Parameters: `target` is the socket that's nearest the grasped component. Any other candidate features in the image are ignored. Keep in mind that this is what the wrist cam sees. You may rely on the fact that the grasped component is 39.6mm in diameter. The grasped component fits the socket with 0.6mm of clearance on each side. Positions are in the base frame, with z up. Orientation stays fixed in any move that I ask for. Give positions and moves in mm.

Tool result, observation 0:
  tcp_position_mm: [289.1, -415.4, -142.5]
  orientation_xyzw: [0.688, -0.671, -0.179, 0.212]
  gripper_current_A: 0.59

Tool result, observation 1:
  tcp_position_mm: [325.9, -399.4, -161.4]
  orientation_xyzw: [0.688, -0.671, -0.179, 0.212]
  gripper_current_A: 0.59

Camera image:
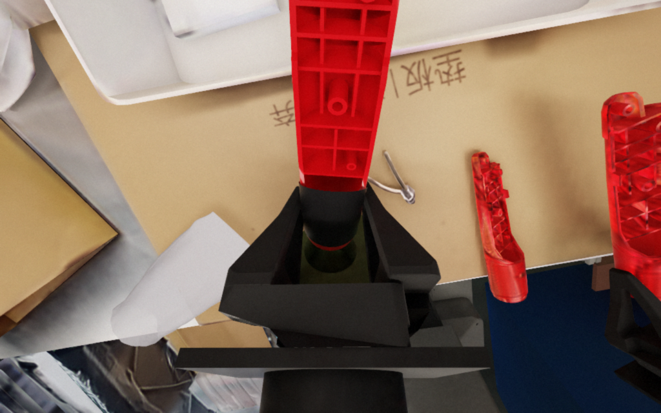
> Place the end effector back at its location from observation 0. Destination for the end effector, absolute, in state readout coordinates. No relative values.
[289.1, -415.4, -142.5]
